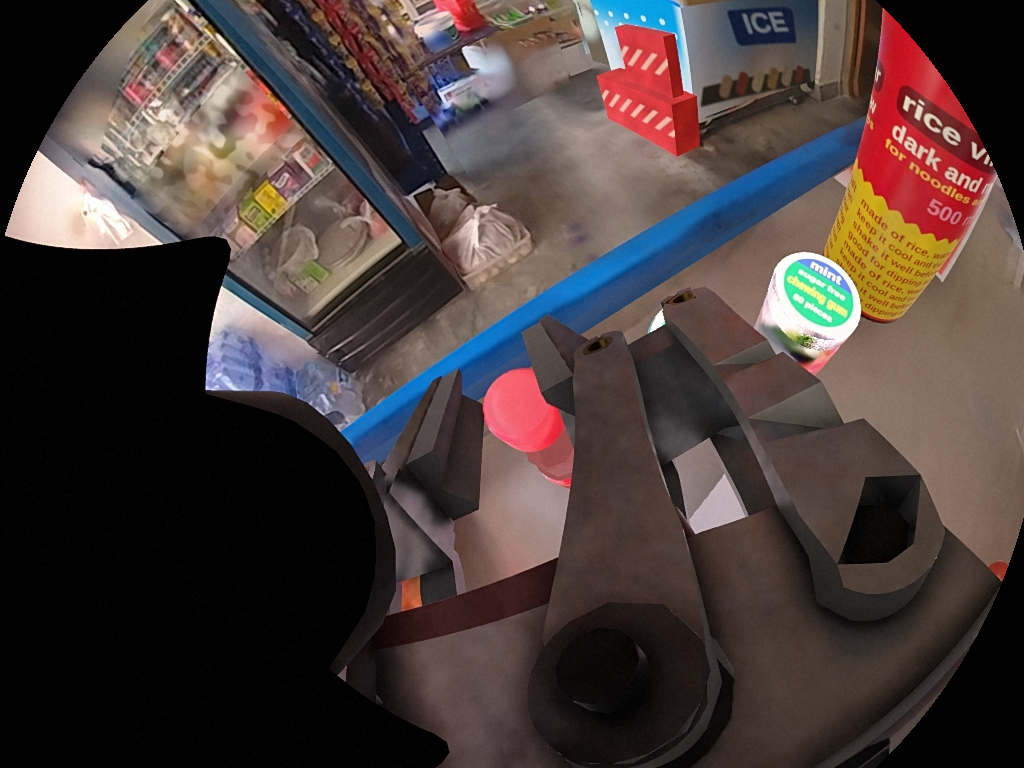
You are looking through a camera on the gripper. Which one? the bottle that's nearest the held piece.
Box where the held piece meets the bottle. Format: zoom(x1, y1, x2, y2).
zoom(430, 310, 610, 490)
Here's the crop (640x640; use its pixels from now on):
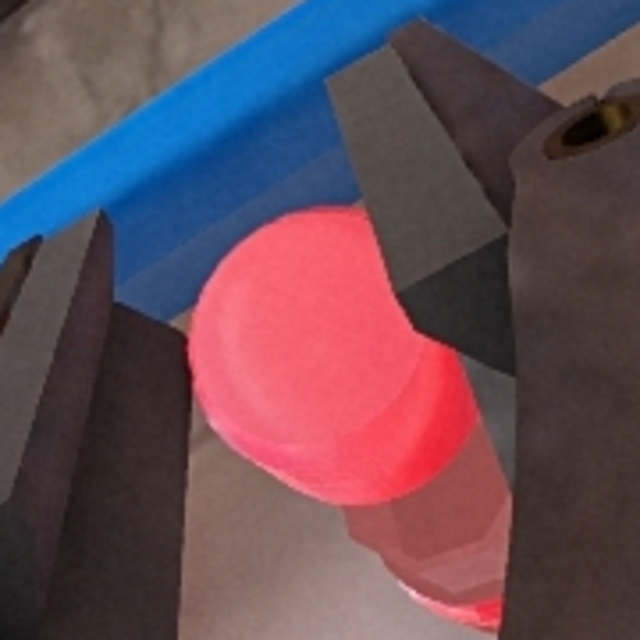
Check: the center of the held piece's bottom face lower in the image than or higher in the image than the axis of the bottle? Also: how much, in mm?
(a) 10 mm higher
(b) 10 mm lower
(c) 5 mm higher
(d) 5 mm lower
a
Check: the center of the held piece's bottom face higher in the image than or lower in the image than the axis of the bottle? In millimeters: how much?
Higher, 10 mm
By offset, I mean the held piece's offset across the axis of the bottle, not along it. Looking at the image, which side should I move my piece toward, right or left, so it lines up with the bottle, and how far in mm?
Right, 6 mm
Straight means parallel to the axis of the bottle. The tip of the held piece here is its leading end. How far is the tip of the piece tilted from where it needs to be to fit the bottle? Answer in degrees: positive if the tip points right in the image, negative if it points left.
-2°
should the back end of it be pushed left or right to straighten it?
left
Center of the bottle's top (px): (428, 471)
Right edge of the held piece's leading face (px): (486, 367)
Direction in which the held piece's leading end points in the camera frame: [0.33, 0.37, 0.87]
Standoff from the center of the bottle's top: 5 mm
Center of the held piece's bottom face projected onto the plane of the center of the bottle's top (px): (375, 393)
